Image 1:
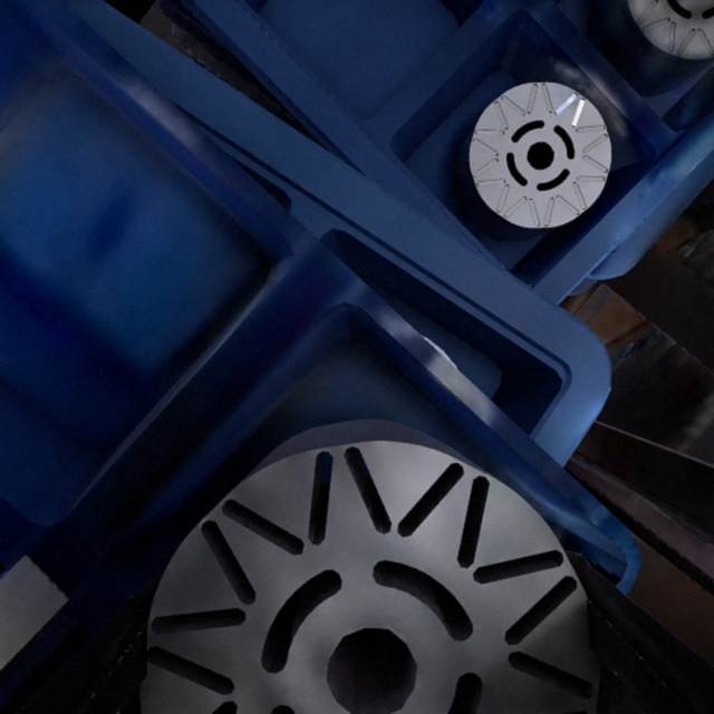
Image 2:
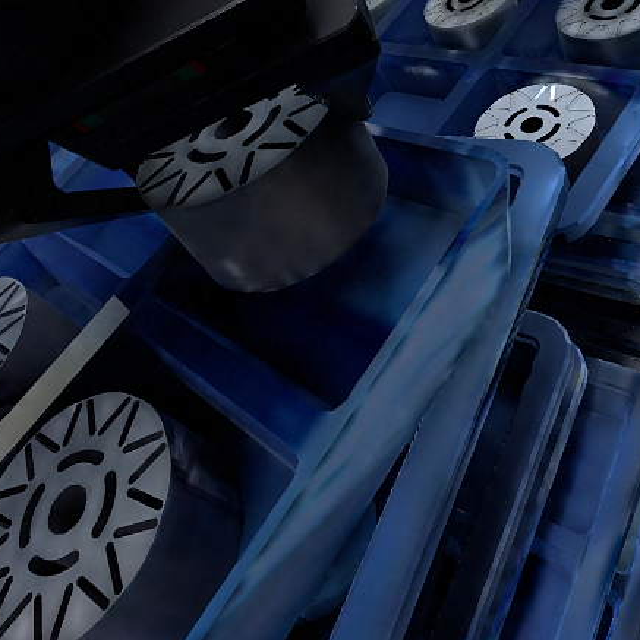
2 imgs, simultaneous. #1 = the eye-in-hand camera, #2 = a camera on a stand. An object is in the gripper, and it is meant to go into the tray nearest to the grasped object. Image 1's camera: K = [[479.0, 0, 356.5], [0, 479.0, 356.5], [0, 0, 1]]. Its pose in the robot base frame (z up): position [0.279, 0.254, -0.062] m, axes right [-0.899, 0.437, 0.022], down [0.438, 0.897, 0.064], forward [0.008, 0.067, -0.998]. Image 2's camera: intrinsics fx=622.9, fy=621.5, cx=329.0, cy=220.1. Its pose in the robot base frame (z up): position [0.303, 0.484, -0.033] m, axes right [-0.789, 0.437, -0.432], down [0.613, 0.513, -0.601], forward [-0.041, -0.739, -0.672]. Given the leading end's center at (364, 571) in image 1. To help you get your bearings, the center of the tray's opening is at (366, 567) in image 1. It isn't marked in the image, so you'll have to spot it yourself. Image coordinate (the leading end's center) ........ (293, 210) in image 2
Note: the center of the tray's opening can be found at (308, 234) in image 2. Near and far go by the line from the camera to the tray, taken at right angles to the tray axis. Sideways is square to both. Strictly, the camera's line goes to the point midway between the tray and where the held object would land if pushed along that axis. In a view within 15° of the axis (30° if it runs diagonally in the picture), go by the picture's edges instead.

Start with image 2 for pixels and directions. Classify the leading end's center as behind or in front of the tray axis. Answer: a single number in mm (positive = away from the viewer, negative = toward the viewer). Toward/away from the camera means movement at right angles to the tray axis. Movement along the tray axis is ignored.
4
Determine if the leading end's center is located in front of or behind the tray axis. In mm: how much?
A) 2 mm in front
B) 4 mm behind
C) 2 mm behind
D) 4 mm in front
B
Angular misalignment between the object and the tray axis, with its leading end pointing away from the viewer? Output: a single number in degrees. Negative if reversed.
-6
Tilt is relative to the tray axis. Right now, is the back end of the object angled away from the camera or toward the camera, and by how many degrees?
Away from the camera, 6 degrees
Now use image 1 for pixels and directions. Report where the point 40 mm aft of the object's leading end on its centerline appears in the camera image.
(371, 670)
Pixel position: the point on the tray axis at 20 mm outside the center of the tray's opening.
(370, 611)
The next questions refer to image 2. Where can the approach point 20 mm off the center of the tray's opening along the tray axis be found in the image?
(282, 200)
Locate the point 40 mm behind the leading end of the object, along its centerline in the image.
(234, 125)
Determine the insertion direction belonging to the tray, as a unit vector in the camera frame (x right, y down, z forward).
[0.43, 0.60, 0.67]
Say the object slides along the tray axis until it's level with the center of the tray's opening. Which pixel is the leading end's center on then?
(305, 226)
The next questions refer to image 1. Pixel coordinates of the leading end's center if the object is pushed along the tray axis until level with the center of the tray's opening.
(362, 551)
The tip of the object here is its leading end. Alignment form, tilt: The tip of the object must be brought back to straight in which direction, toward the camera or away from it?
The tip must be brought back 6° toward the camera.
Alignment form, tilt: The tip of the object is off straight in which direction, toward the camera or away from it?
The tip is off straight by 6° away from the camera.
